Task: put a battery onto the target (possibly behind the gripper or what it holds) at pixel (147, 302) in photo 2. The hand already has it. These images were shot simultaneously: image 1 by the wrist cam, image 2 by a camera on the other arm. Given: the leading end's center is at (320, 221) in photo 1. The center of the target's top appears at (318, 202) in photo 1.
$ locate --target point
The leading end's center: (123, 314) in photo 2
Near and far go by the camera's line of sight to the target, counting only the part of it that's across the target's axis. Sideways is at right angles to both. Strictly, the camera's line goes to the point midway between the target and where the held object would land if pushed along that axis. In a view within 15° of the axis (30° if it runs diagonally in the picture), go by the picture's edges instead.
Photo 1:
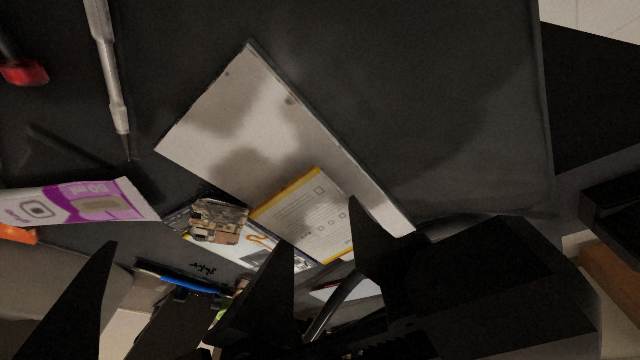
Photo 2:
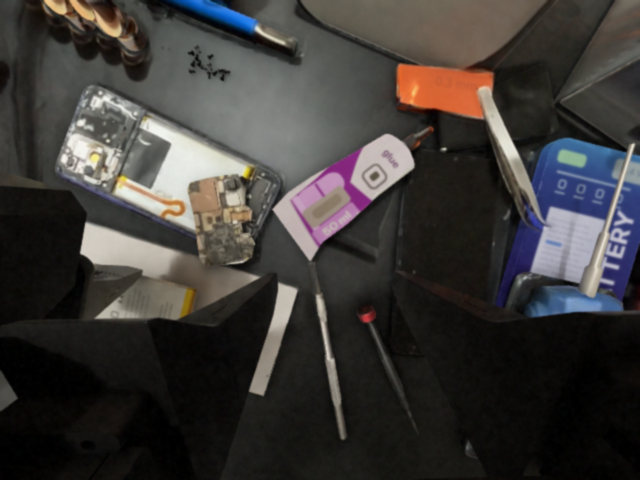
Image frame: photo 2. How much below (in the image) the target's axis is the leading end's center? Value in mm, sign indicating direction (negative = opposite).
+1
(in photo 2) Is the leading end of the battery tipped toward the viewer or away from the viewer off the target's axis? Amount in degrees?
0°
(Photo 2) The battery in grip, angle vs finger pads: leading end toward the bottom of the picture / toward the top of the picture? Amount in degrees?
Can't tell exactly from this view: probably between 19° up and 23° down. A closer look or another angle would help.
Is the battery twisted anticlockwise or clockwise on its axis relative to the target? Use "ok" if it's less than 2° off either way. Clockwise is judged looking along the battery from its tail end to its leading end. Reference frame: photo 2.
ok
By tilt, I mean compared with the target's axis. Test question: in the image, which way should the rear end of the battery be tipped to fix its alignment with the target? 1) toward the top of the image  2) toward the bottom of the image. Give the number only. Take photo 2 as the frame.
1
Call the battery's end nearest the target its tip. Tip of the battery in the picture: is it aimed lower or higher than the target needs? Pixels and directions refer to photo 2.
higher
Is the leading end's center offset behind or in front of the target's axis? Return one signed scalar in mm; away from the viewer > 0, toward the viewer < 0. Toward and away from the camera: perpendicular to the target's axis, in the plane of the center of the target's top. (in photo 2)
+1
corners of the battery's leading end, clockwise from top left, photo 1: (247, 212), (314, 163), (384, 230), (324, 261)
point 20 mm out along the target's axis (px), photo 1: (319, 222)
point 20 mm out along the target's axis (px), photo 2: (124, 312)
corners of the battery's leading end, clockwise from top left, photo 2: (60, 253), (198, 288), (178, 367), (46, 339)
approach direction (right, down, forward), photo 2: [-0.02, -0.04, 1.00]
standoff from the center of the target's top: 20 mm
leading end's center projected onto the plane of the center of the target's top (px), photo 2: (146, 304)
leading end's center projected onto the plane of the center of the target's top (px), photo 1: (319, 201)
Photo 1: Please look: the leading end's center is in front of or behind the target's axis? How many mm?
0 mm
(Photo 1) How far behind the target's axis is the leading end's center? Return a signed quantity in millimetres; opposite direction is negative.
0
